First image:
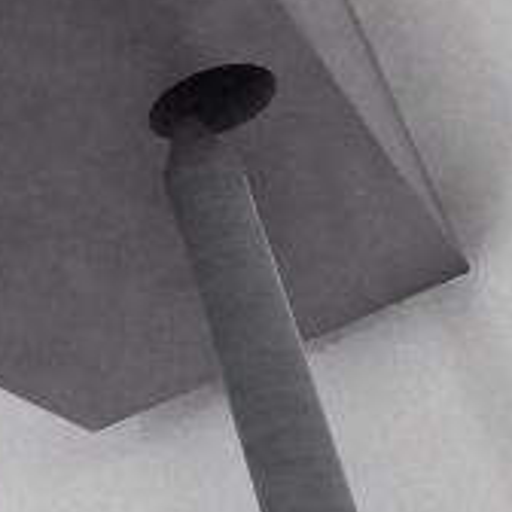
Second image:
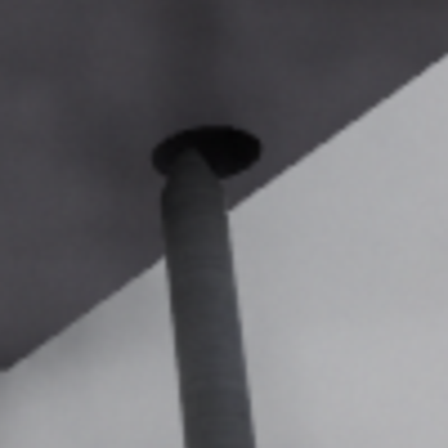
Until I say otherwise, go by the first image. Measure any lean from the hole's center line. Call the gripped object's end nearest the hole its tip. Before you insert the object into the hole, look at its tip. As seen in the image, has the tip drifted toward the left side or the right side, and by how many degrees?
The right side, 1.6 degrees

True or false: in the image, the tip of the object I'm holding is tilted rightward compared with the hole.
True

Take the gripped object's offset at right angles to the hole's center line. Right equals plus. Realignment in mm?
2.4 mm

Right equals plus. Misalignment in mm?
-2.4 mm

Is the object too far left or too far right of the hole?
left

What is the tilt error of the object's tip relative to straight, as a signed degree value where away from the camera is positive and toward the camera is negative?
+6.7°

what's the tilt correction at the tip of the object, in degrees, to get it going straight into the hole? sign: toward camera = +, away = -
+6.7°

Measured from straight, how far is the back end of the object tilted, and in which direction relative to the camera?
6.7°, toward the camera
